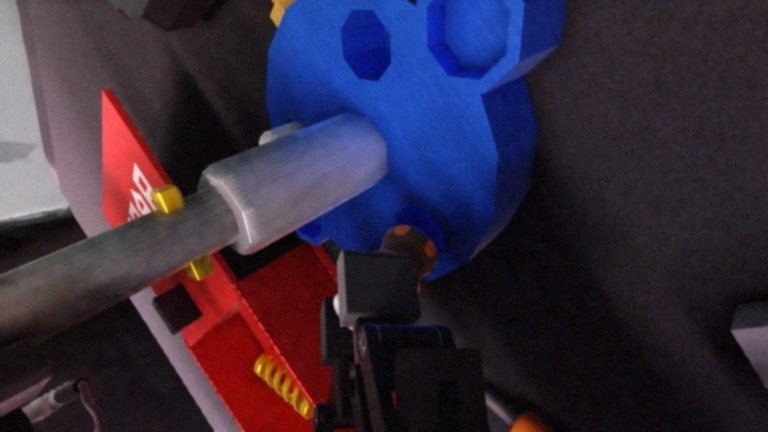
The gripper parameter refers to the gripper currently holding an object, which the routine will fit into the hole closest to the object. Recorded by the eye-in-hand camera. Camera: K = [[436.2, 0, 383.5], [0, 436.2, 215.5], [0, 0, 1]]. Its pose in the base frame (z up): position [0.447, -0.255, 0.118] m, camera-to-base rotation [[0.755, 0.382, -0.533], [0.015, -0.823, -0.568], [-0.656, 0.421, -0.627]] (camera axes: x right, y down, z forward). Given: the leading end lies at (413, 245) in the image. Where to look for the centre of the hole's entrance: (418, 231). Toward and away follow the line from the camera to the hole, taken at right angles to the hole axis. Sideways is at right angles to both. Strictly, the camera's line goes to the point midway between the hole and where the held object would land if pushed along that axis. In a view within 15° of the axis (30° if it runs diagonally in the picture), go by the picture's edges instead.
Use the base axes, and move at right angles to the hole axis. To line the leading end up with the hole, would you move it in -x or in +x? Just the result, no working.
-x
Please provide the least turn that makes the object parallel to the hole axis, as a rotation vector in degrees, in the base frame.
[-6, -11, 0]
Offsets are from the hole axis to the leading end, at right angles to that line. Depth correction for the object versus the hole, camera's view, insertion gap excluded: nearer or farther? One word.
farther
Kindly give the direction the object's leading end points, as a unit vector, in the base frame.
[-0.19, 0.11, -0.98]
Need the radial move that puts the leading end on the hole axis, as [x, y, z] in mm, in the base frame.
[-2.8, 0.6, 0.0]
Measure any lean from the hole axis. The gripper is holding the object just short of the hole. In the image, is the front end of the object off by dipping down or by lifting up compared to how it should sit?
up
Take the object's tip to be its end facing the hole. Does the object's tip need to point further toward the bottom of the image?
Yes
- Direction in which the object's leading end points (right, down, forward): [0.49, -0.57, 0.65]
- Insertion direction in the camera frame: [0.66, -0.42, 0.63]
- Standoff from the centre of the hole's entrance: 6.3 mm
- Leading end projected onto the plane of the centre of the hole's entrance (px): (425, 236)
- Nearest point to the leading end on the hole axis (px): (406, 240)
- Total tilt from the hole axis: 13°
